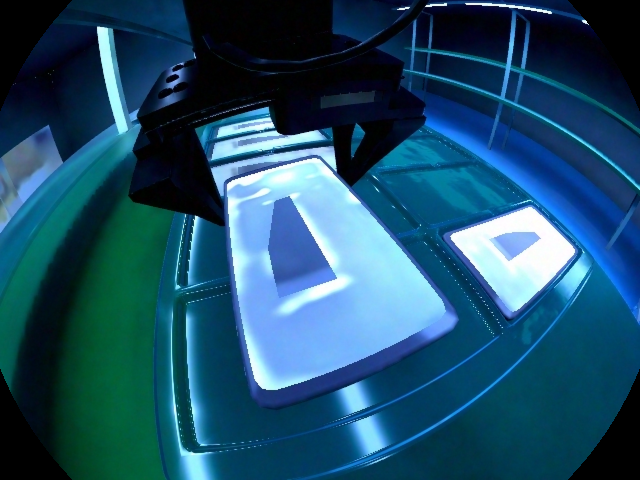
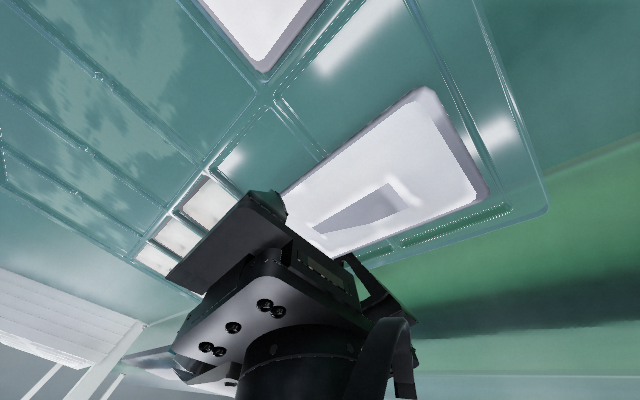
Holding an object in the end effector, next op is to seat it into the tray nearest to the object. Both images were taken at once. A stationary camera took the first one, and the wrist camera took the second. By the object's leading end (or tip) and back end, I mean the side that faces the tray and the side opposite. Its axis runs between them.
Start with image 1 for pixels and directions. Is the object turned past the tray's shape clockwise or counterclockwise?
counterclockwise
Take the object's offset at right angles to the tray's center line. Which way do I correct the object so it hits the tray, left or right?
right
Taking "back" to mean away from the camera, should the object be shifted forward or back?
forward
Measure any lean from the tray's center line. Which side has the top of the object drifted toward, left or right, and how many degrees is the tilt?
Left, 5°
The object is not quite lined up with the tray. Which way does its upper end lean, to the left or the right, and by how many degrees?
To the left, 5°
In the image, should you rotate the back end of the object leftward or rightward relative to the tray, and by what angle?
Rightward, 5°
